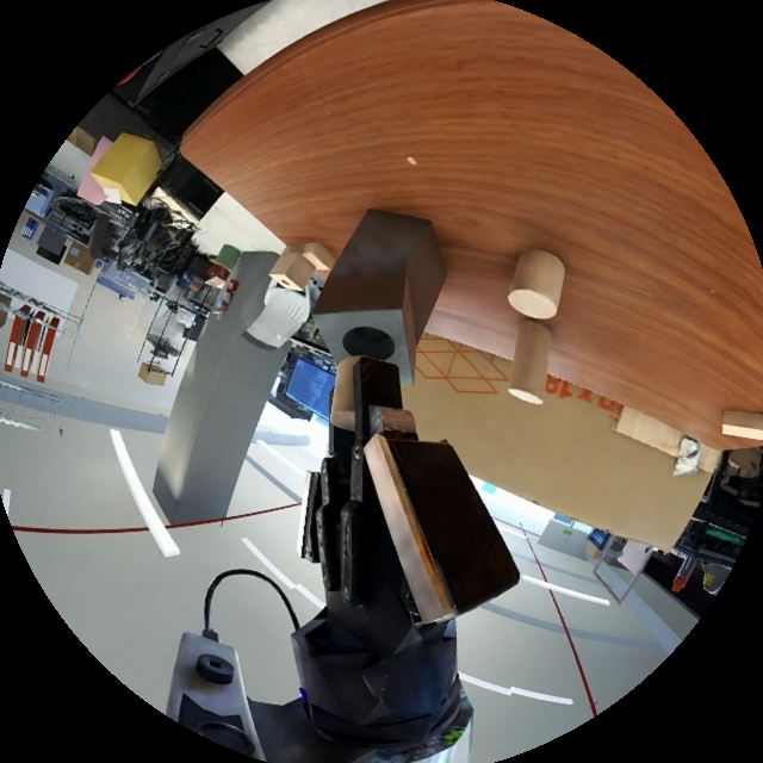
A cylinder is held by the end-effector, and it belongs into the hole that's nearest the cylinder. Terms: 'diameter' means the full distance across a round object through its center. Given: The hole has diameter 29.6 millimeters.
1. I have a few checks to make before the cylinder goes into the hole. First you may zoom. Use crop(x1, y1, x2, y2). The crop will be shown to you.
crop(300, 290, 420, 410)
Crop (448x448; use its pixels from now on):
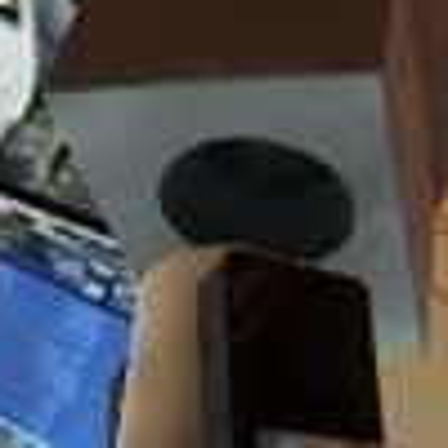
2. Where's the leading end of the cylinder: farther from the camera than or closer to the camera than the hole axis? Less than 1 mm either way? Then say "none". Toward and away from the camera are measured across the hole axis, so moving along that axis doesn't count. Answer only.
Farther
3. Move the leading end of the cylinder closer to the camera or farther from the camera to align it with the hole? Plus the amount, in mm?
Closer, 5.1 mm
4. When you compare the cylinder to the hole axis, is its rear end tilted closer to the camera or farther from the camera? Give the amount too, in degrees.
Farther, 2°
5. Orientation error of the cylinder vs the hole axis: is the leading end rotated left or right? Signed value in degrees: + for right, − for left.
-5
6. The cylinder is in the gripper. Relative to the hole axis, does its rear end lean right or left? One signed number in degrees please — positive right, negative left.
5
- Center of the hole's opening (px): (256, 207)
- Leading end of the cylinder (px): (238, 301)
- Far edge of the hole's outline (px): (244, 265)
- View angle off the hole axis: 51°
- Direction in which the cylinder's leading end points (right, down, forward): [0.05, -0.86, 0.50]
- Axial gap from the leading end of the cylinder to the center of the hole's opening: 13.5 mm
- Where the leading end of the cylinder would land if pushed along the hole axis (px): (253, 229)
